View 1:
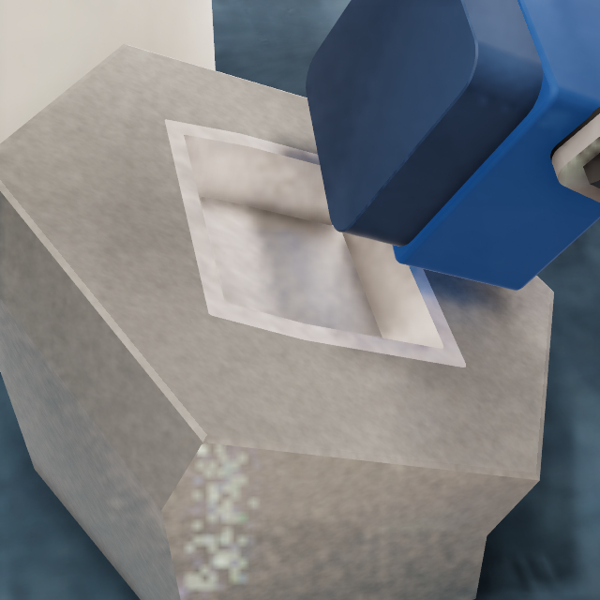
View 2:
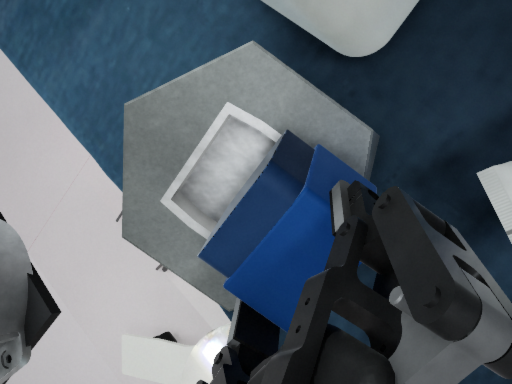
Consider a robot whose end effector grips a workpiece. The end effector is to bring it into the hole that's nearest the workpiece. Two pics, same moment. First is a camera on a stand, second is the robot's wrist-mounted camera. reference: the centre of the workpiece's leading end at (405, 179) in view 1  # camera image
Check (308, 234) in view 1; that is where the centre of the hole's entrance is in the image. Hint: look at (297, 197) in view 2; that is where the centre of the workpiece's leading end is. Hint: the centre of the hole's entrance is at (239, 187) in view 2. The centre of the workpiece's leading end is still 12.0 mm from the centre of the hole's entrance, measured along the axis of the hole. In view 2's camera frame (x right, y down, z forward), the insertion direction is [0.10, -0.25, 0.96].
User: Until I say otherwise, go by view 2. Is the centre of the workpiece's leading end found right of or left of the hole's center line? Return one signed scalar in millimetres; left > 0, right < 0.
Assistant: -33.2

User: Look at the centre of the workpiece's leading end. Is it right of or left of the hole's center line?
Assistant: Right

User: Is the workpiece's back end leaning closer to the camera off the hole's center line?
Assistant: No

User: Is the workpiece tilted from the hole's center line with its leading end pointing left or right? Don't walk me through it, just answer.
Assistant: Right
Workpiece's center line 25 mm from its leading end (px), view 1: (459, 117)
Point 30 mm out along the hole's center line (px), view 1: (364, 141)
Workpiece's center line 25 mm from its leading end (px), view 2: (291, 217)
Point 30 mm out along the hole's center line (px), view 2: (231, 201)
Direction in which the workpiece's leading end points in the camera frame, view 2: [0.21, -0.40, 0.89]
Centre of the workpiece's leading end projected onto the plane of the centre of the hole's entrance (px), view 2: (298, 192)
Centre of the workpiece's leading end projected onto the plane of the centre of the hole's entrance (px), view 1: (384, 212)
